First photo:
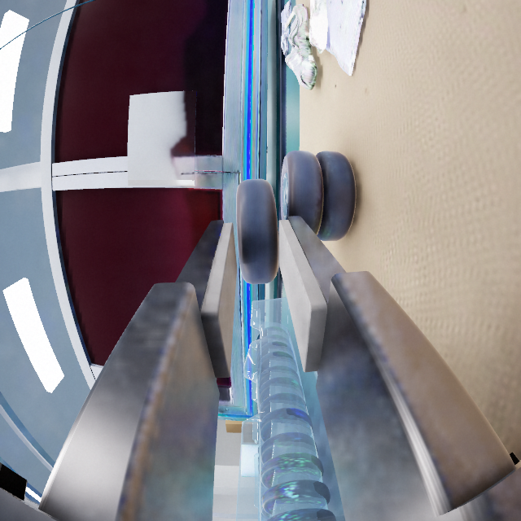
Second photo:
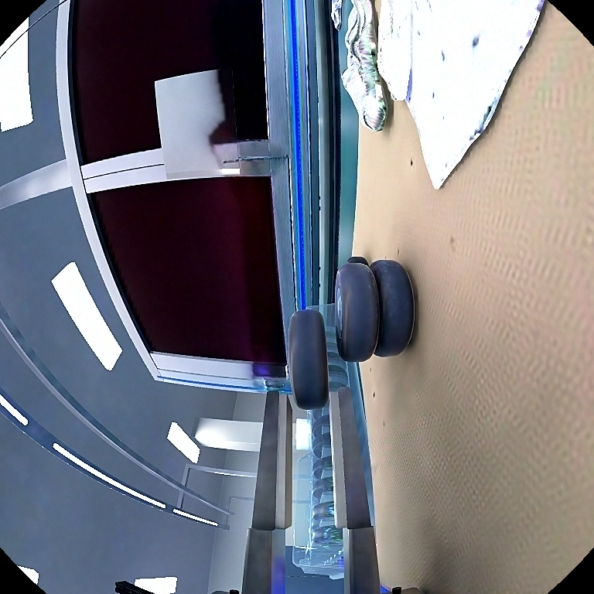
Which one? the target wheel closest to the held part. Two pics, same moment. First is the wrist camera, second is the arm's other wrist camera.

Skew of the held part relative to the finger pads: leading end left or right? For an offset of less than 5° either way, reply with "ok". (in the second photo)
right
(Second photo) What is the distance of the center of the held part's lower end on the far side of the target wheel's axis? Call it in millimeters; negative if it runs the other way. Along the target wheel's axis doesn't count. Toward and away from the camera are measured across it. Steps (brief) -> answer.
The second photo: leading end at [326, 358], target wheel at [337, 312]
The first photo: leading end at [274, 230], target wheel at [283, 196]
Let g be the gap along the axis, d the offset away from the second photo's camera, and s the offset downward in the second photo
s ≈ 20.0 mm
In the second photo it looks 5.2 mm out along the axis: 0.99 g + 0.1 d - 0.01 s = 5.2
In the first photo it looks 14.6 mm across the axis (down is positive): 0.66 d + 0.75 s = 14.6
Solving: g = 5.5 mm, d = -0.6 mm
Answer: -0.6
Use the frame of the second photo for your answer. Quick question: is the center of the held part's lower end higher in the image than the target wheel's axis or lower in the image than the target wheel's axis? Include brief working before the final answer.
Leading end at [326, 358], target wheel at [337, 312]
Gap along the axis ≈ 5.5 mm
Pushed straight on, it lands at [338, 358]
Its miss has a component of 45.5 px toward the bottom of the picture
Scale that way ≈ 2.28 px/mm
Offset = 45.5 / 2.28 = 20.0 mm
Answer: lower
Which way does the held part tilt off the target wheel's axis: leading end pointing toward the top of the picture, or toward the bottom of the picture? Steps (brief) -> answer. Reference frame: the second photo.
Leading end at [326, 358]
10 mm back along its center line: [303, 360]
If it were straight, that would be at [303, 358]
The difference has a component of 1.1 px toward the bottom of the picture
At about 2.27 px/mm, that's 1.1 / 2.27 = 0.5 mm
Its tail end leans asin(0.5 / 10) = 3° that way, so its leading end points toward the top of the picture
Answer: up
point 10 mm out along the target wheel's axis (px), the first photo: [262, 195]
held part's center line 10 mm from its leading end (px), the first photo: [250, 232]
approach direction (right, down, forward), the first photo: [1.00, 0.00, 0.02]
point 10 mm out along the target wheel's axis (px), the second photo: [315, 313]
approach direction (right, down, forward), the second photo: [1.00, -0.02, -0.05]
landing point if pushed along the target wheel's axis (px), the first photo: [286, 230]
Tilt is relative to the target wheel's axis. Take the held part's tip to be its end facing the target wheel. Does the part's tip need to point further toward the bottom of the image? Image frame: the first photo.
Yes
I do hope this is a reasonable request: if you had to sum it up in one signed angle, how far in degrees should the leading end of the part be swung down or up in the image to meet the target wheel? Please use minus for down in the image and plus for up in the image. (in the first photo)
-3°
